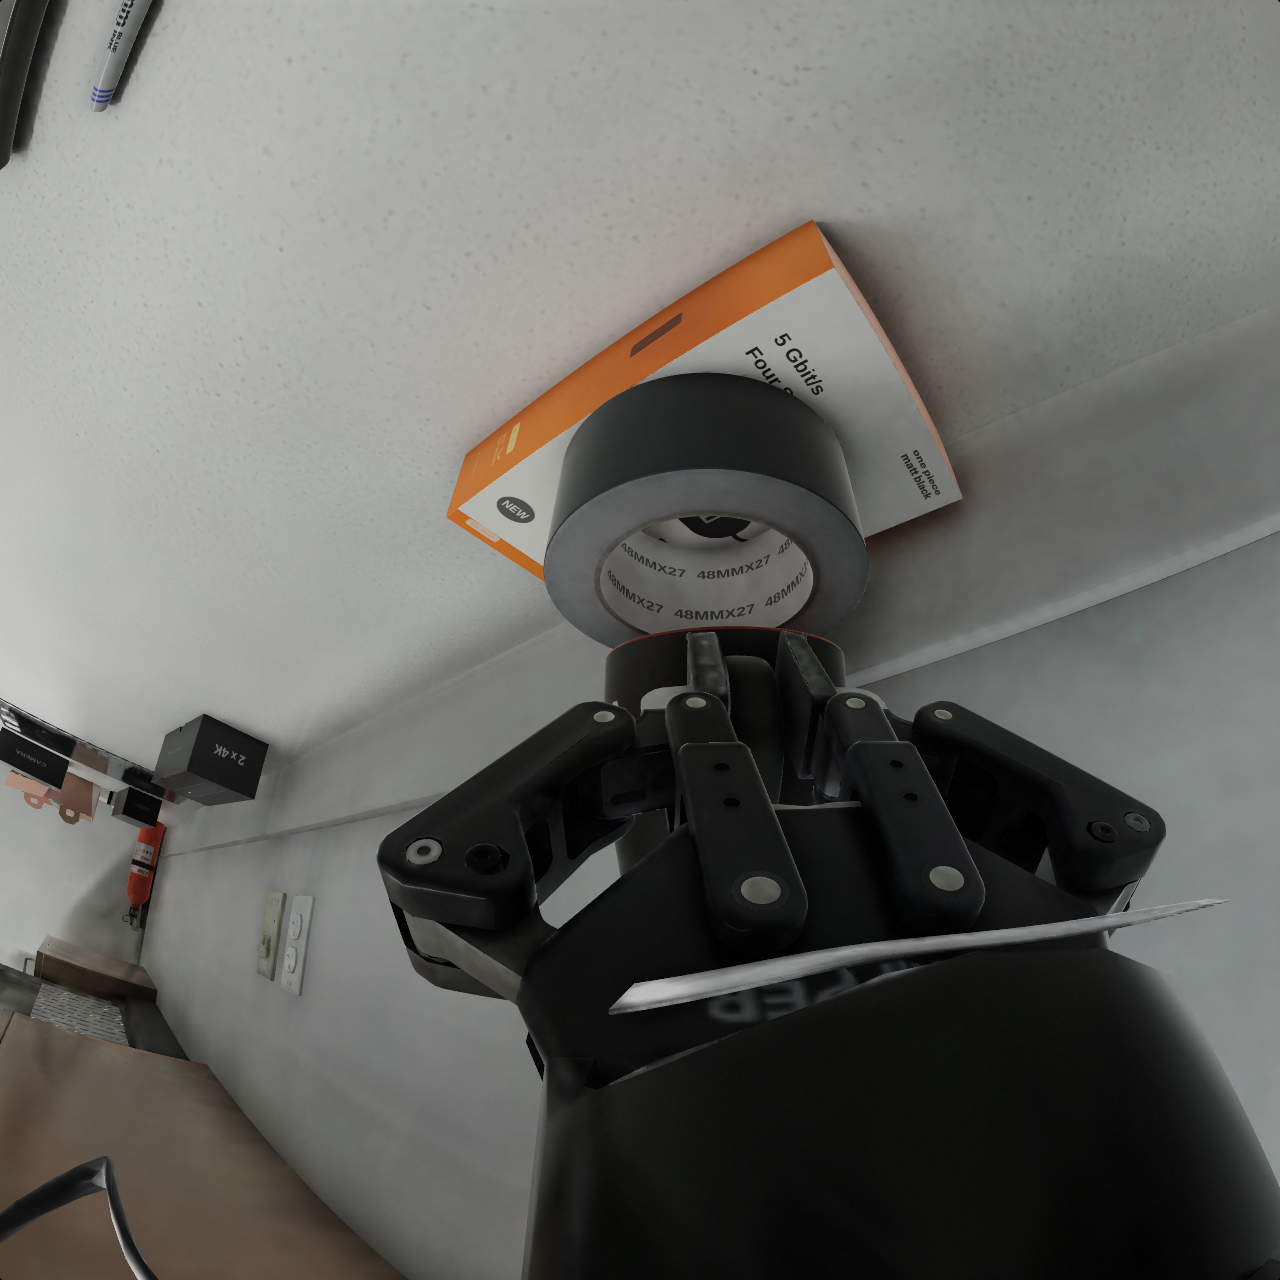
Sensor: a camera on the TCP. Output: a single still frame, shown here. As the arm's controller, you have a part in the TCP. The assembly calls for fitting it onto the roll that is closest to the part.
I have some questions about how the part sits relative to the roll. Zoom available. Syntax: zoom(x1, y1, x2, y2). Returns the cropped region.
zoom(360, 220, 1000, 860)
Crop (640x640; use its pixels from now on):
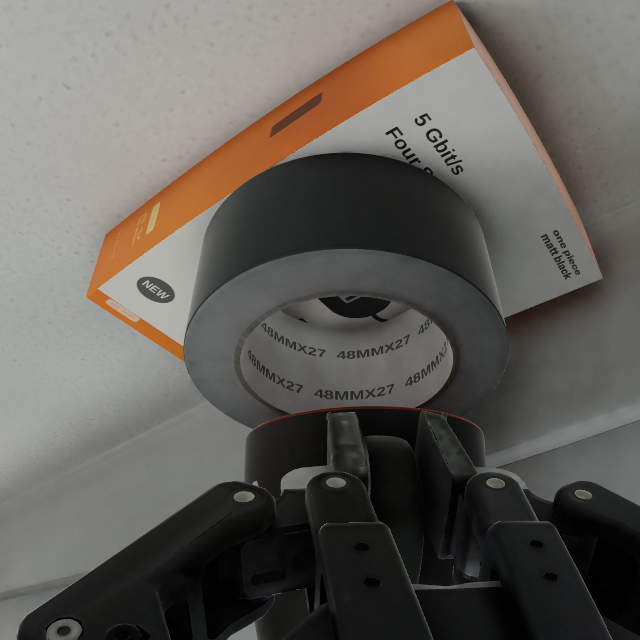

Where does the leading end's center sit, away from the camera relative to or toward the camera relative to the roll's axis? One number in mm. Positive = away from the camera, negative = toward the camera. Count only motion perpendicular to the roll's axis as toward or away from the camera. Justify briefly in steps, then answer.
Leading end at (364, 442), roll at (346, 368)
Gap along the axis ≈ 18.9 mm
Pushed straight on, it lands at (363, 399)
Its miss has a component of 31.4 px away from the camera
Scale that way ≈ 1.53 px/mm
Offset = 31.4 / 1.53 = 20.5 mm
Answer: 20.5

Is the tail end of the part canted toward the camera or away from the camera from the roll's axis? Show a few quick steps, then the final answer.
If it were straight, the part would be seen about 61° from end-on
It's seen about 75° from end-on
Its tail end leans 75 - 61 = 14° away from the camera, so its leading end points toward the camera
Answer: Away

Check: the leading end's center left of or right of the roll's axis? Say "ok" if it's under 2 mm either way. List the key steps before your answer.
Leading end at (364, 442), roll at (346, 368)
Gap along the axis ≈ 18.9 mm
Pushed straight on, it lands at (363, 399)
Its miss has a component of 16.1 px right
Scale that way ≈ 2.69 px/mm
Offset = 16.1 / 2.69 = 6.0 mm
Answer: Right

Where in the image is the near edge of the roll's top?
(340, 247)

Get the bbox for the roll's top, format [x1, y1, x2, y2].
[183, 248, 509, 447]

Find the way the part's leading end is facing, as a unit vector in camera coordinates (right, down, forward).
[0.02, -0.96, 0.29]

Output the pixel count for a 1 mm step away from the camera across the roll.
1.6

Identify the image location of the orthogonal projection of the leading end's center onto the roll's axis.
(347, 413)
